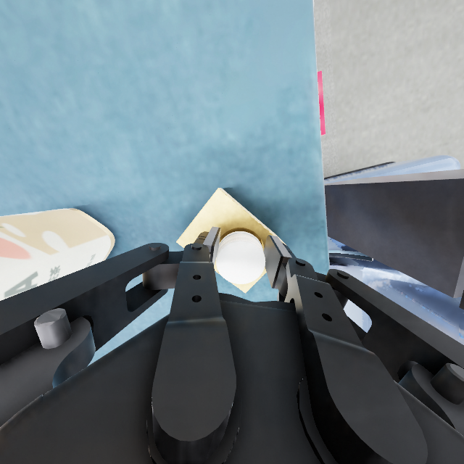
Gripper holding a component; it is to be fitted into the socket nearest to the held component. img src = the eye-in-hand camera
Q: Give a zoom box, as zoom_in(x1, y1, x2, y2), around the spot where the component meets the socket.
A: zoom_in(190, 200, 290, 300)
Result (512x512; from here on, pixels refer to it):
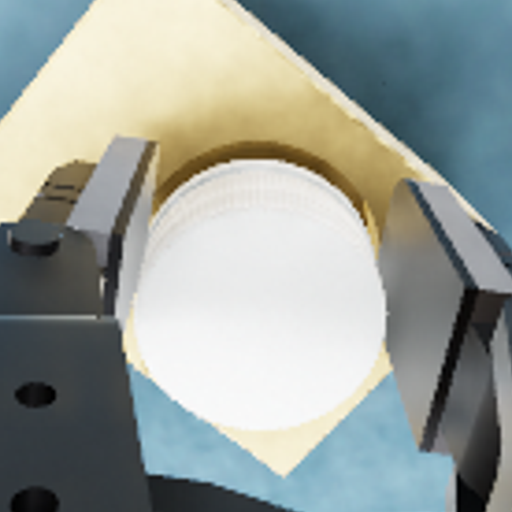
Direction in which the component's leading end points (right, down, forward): [0.02, -0.29, 0.96]
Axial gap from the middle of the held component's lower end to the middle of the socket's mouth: 3.4 mm
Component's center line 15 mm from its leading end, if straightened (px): [261, 309]
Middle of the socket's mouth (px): [256, 260]
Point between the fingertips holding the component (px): [268, 233]
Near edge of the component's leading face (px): [244, 159]
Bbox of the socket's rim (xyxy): [133, 140, 379, 370]
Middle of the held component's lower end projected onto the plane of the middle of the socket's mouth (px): [255, 261]
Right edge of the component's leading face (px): [373, 258]
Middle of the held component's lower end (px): [256, 269]
